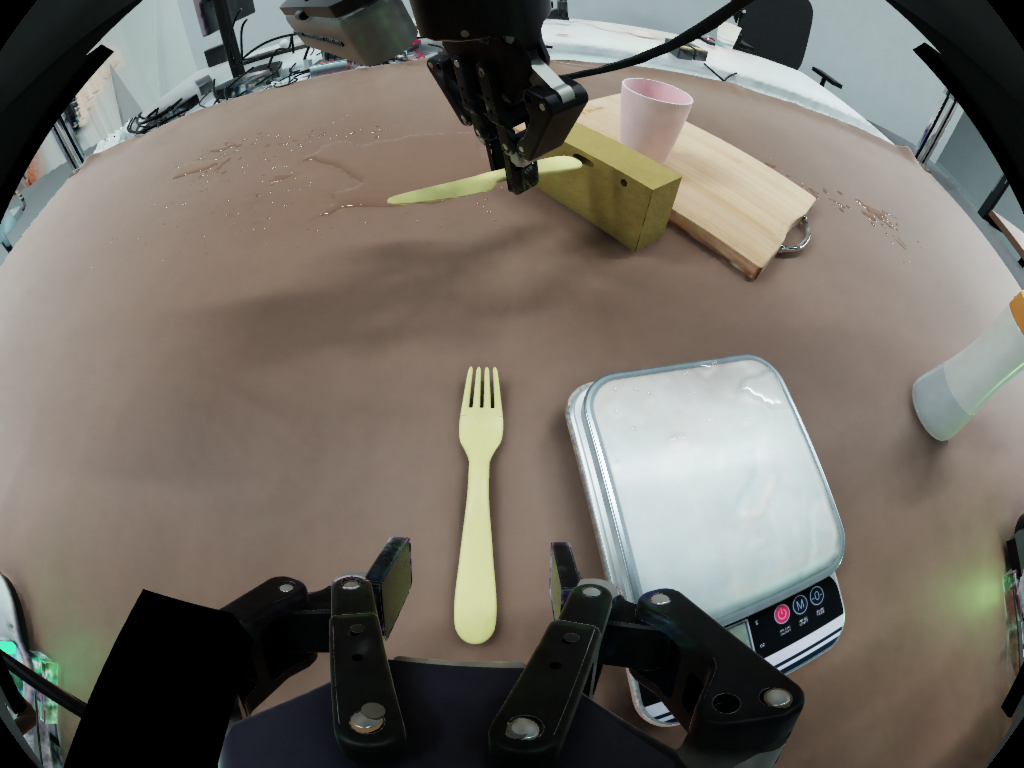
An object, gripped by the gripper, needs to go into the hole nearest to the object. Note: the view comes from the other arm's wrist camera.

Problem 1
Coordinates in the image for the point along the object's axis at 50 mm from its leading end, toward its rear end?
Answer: [535, 168]

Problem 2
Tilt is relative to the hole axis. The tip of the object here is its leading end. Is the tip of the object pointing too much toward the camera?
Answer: No

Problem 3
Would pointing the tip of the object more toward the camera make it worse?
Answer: No

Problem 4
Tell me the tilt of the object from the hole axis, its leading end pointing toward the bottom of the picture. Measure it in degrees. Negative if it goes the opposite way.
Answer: 8

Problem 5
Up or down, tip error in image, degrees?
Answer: Down 8°

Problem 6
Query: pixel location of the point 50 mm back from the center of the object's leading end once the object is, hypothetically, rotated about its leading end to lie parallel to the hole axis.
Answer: [534, 177]

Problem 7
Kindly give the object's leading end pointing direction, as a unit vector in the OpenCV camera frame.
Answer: [0.75, -0.45, 0.48]

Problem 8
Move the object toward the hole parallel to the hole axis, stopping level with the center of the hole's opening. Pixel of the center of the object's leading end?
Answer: [584, 158]

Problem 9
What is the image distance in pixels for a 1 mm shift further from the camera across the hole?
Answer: 0.8

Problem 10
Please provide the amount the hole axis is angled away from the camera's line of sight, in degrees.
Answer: 46°

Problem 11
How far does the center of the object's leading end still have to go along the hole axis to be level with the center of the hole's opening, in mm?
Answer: 8.6 mm

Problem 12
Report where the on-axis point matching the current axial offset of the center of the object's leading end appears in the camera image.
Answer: [576, 162]

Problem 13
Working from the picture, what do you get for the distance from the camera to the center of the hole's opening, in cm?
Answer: 37.8 cm

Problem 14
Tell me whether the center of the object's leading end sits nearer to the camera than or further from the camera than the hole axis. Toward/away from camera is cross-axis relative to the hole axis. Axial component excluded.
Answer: nearer

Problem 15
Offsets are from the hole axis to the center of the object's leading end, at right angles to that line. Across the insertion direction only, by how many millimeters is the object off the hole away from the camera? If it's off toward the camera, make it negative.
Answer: -2.6 mm

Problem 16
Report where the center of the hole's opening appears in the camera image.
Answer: [583, 160]

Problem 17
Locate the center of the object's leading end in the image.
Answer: [578, 161]

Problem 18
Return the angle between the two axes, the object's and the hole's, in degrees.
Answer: 9°
